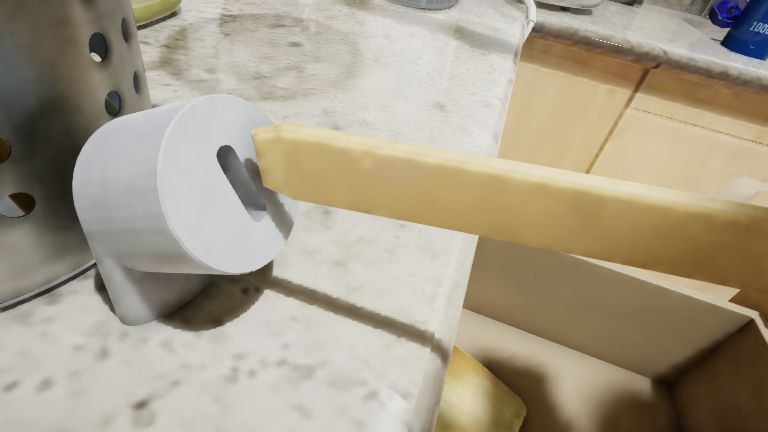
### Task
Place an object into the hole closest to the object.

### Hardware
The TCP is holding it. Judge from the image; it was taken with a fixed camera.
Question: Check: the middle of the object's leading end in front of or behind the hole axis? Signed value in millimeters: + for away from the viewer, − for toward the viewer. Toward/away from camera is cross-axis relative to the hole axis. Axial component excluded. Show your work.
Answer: Leading end at [258, 157], hole at [243, 185]
Gap along the axis ≈ 4.7 mm
Pushed straight in, it lands at [243, 159]
Its miss has a component of 4.8 px away from the viewer
Scale that way ≈ 3.24 px/mm
Offset = 4.8 / 3.24 = 1.5 mm
So: 1.5
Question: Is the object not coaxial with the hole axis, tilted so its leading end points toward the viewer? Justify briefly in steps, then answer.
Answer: If it were straight, the object would be seen about 48° from end-on
It's seen about 56° from end-on
Its back end leans 56 - 48 = 8° away from the viewer, so its leading end points toward the viewer
So: yes
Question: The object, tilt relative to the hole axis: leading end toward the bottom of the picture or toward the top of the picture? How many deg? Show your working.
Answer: Leading end at [258, 157]
50 mm back along its center line: [483, 199]
If it were straight, that would be at [483, 126]
The difference has a component of 74.6 px toward the bottom of the picture
At about 5.56 px/mm, that's 74.6 / 5.56 = 13.4 mm
Its back end leans asin(13.4 / 50) = 16° that way, so its leading end points toward the top of the picture
So: 16° up
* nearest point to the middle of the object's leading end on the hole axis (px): [258, 183]
